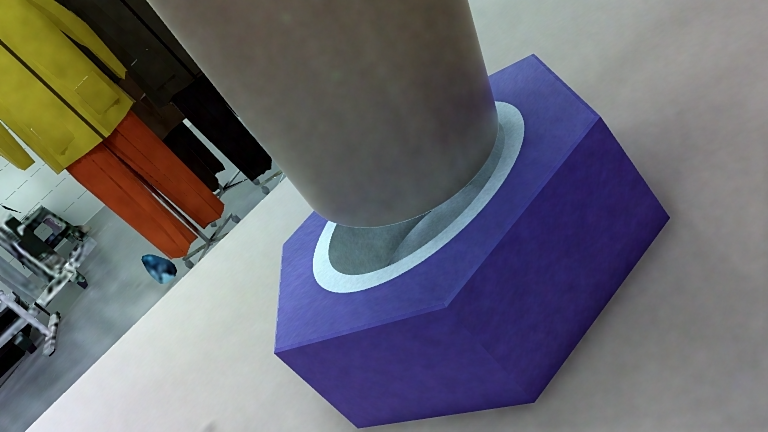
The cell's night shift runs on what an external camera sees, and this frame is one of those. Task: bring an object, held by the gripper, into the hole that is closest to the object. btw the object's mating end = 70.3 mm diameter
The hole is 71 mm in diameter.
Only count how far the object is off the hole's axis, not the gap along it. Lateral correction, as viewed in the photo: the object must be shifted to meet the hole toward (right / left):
Left
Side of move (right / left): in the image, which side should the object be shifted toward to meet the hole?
Left
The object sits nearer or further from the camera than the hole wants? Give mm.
Further, 2.6 mm.
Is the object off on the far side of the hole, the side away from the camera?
Yes
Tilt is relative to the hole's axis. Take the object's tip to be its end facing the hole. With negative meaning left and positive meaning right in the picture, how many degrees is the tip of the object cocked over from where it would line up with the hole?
-11°
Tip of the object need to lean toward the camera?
Yes
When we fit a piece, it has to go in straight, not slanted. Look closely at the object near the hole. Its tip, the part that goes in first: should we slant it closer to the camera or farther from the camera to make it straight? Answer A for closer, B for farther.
A
